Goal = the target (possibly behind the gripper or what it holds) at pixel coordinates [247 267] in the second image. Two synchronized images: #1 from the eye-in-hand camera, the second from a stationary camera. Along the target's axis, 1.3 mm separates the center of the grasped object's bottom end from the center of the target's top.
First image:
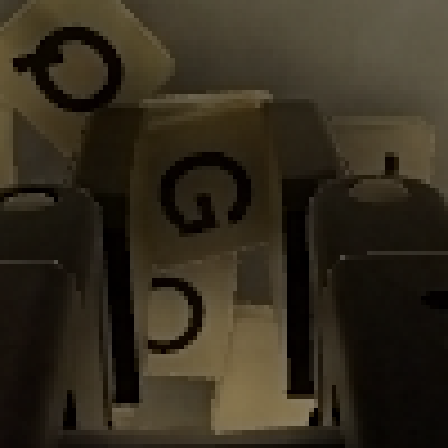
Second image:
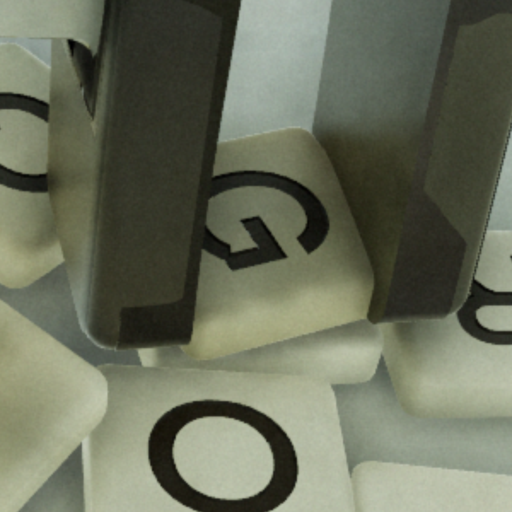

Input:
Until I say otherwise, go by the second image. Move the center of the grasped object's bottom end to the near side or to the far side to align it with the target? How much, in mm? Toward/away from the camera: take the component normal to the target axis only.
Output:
far side, 0.5 mm
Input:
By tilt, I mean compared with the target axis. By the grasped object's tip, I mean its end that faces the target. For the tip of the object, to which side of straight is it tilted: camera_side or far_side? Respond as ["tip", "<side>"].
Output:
["tip", "far_side"]
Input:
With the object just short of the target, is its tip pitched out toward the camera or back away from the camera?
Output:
Back away from the camera
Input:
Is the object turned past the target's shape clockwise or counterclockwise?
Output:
counterclockwise
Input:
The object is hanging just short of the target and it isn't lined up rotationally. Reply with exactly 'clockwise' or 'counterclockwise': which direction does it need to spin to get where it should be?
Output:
clockwise
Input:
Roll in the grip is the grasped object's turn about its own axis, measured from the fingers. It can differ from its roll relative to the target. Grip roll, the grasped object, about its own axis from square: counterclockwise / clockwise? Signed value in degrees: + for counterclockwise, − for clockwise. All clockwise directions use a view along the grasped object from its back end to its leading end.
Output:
13.4
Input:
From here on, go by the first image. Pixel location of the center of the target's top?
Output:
[207, 171]
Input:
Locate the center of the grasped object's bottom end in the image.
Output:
[205, 177]
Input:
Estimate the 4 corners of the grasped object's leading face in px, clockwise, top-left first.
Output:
[115, 128], [258, 92], [293, 225], [155, 259]
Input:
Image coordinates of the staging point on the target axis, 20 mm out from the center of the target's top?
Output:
[220, 227]
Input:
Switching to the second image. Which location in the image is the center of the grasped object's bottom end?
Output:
[247, 258]
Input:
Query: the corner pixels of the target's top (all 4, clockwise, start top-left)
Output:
[107, 193], [326, 190], [392, 344], [157, 356]
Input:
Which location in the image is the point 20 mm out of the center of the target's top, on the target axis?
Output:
[297, 63]
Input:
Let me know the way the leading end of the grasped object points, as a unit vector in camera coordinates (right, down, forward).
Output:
[-0.19, 0.69, 0.70]
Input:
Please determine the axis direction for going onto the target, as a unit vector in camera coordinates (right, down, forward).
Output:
[-0.24, 0.72, 0.65]
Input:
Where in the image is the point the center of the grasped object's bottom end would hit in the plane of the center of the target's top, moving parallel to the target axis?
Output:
[244, 271]
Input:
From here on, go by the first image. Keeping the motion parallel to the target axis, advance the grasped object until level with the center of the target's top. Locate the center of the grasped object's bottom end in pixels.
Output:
[204, 174]
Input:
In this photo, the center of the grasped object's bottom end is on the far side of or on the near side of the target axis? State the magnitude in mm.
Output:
far side, 0.3 mm
